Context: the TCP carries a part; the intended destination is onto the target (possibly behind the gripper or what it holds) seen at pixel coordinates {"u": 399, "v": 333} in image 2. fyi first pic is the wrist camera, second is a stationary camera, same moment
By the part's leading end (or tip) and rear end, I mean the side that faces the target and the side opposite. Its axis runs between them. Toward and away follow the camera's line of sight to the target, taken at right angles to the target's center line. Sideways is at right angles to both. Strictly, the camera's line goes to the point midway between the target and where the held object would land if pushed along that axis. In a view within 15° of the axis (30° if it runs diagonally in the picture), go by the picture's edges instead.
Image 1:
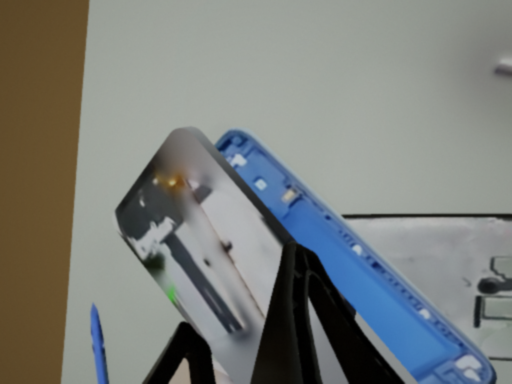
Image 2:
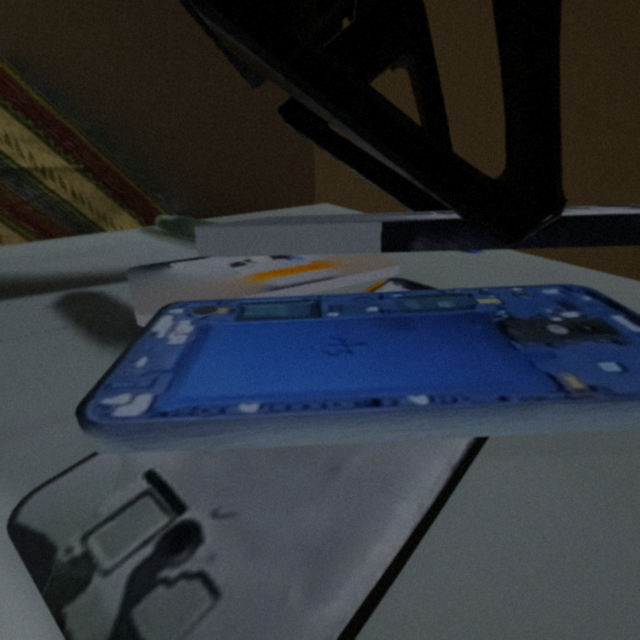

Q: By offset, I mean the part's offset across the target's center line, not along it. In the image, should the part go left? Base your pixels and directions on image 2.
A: Yes
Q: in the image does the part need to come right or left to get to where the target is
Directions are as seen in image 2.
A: left
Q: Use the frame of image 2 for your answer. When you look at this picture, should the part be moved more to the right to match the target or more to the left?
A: left
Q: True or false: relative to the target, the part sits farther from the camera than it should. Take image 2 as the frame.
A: True
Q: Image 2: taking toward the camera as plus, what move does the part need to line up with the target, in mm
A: +13.7 mm
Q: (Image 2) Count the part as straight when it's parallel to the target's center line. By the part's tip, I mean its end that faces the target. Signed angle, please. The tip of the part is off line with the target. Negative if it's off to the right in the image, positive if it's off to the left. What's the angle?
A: -4°
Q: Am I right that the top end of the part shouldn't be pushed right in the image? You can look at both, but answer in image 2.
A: No
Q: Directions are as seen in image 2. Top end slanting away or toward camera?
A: away
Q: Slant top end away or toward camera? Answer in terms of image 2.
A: toward
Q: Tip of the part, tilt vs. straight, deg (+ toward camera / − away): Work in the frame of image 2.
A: 8°
